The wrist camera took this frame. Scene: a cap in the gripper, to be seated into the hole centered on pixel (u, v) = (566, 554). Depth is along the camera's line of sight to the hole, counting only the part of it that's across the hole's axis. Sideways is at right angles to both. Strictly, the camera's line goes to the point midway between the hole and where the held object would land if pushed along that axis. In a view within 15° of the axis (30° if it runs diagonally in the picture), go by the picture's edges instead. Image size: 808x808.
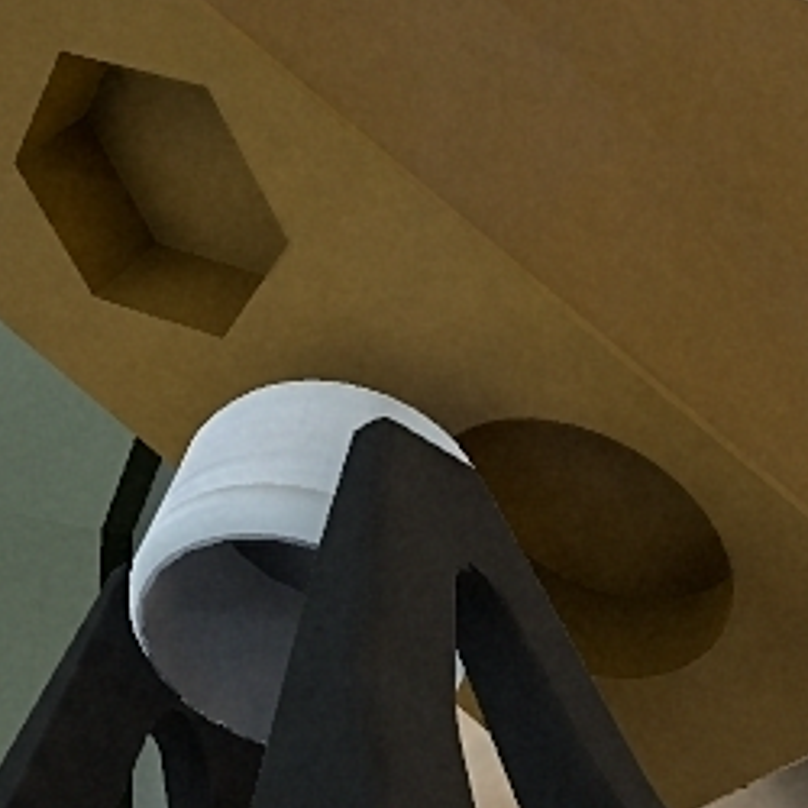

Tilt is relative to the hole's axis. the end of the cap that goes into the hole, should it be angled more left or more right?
right

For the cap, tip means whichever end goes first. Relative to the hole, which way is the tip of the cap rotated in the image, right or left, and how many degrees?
Left, 14 degrees

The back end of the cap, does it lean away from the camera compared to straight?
No

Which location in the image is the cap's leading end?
(339, 496)

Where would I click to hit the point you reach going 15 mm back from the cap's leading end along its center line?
(304, 599)

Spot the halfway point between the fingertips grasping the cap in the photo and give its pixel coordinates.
(287, 518)

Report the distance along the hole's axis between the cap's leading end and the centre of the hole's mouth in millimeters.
8.0 mm

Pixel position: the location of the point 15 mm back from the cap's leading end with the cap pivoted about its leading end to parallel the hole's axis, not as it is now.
(267, 591)

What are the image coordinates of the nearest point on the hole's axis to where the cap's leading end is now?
(539, 605)

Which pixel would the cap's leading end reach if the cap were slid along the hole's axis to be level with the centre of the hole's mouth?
(373, 451)
